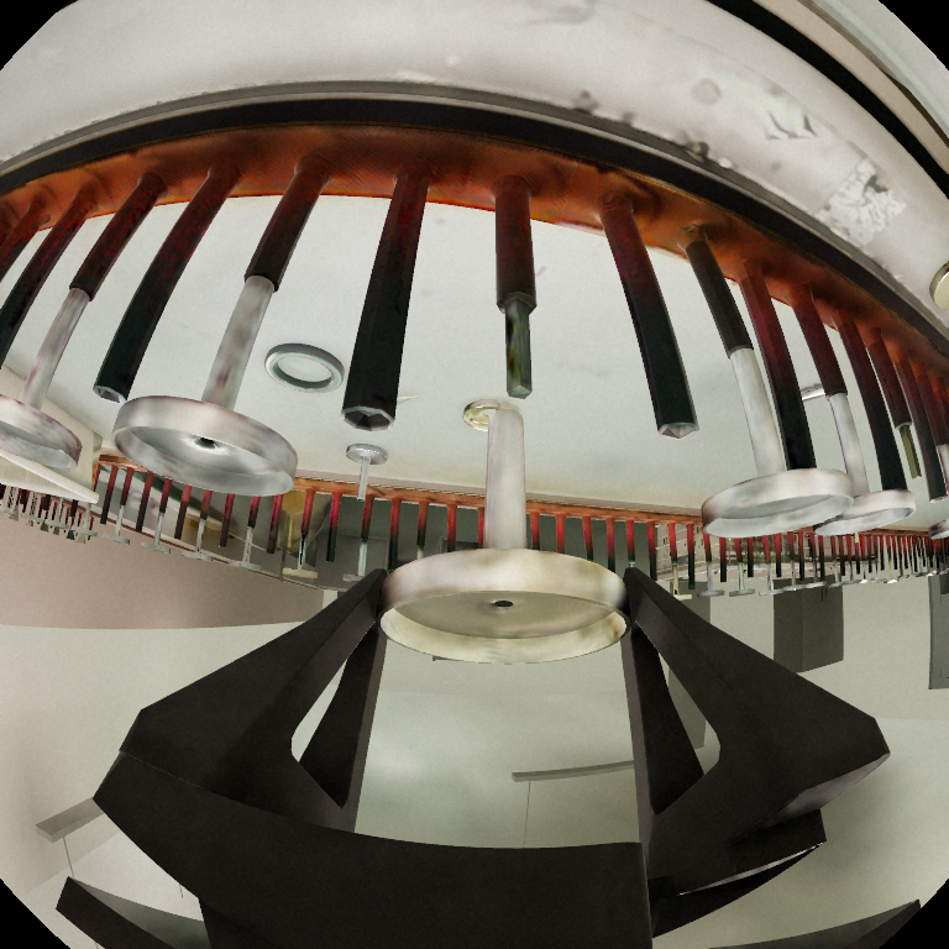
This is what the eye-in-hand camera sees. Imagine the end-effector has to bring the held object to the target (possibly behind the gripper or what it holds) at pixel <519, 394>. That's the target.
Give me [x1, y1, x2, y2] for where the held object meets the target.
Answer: [440, 370, 610, 540]
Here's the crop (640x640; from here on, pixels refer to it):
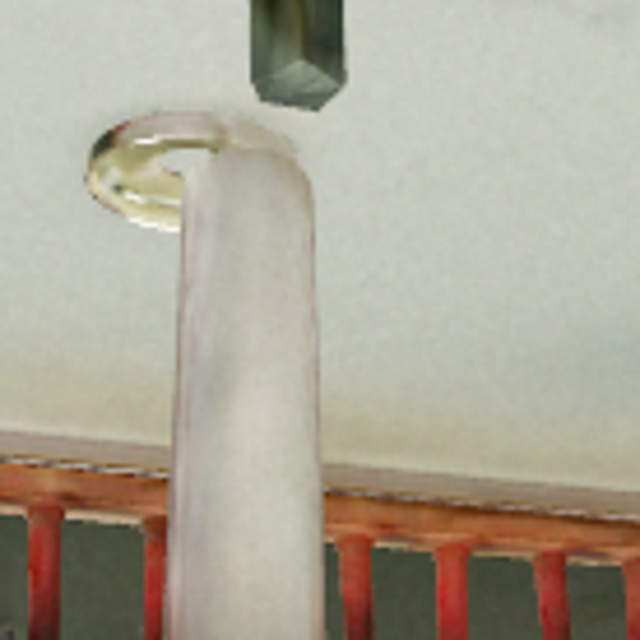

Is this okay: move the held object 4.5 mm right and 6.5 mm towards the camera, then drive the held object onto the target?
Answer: No. Tilt the held object's back end 19 degrees away from the camera, pivoting on its leading end. Then make that move, and push it straight on.
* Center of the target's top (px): (297, 92)
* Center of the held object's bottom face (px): (247, 194)
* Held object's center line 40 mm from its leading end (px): (245, 559)
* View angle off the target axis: 60 degrees
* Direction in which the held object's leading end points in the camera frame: [0.05, -0.79, 0.61]
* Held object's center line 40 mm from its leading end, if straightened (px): (232, 616)
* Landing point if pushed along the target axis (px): (249, 125)
